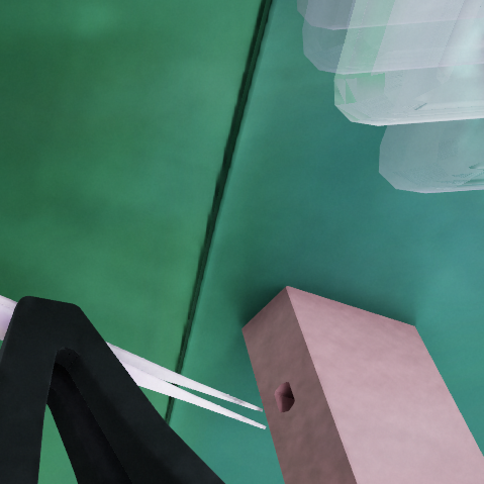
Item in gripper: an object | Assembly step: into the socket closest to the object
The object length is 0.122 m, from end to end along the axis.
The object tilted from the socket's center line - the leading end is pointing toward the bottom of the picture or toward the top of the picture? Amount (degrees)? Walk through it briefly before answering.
Leading end at (263, 418)
30 mm back along its center line: (158, 378)
If it were straight, that would be at (158, 395)
The difference has a component of 15.7 px toward the top of the picture
At about 4.32 px/mm, that's 15.7 / 4.32 = 3.6 mm
Its rear end leans asin(3.6 / 30) = 7° that way, so its leading end points toward the bottom of the picture
Answer: Down, 7°
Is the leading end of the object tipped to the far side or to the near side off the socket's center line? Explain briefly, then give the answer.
If it were straight, the object would be seen about 51° from end-on
It's seen about 55° from end-on
Its rear end leans 55 - 51 = 4° to the far side, so its leading end points to the near side
Answer: Near side
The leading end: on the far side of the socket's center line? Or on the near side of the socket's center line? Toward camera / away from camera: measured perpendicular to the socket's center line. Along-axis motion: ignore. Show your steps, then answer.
Leading end at (263, 418), socket at (284, 397)
Gap along the axis ≈ 6.6 mm
Pushed straight in, it lands at (284, 423)
Its miss has a component of 4.7 px to the near side
Scale that way ≈ 2.73 px/mm
Offset = 4.7 / 2.73 = 1.7 mm
Answer: Near side
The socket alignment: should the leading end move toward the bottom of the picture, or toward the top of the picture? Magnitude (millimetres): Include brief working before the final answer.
Leading end at (263, 418), socket at (284, 397)
Gap along the axis ≈ 6.6 mm
Pushed straight in, it lands at (284, 423)
Its miss has a component of 25.3 px toward the bottom of the picture
Scale that way ≈ 3.99 px/mm
Offset = 25.3 / 3.99 = 6.3 mm
Answer: Up, 6.3 mm
